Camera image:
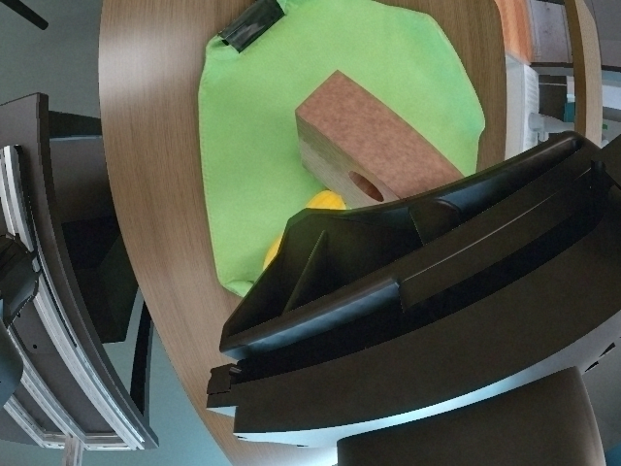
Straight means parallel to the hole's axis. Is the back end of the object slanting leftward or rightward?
It slants leftward.
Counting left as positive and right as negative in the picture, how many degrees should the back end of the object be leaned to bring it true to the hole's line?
-3°
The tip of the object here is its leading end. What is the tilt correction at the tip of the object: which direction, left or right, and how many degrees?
Left, 3°
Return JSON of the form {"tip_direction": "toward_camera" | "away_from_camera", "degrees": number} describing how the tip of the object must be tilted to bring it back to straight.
{"tip_direction": "away_from_camera", "degrees": 4}
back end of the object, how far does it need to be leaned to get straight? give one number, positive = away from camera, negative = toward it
-4°
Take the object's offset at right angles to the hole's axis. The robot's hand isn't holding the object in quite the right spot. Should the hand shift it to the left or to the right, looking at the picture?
It should shift it to the right.
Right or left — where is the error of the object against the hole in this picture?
Left
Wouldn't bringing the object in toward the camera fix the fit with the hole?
Yes
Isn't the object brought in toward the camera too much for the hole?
No
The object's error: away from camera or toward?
Away from the camera.
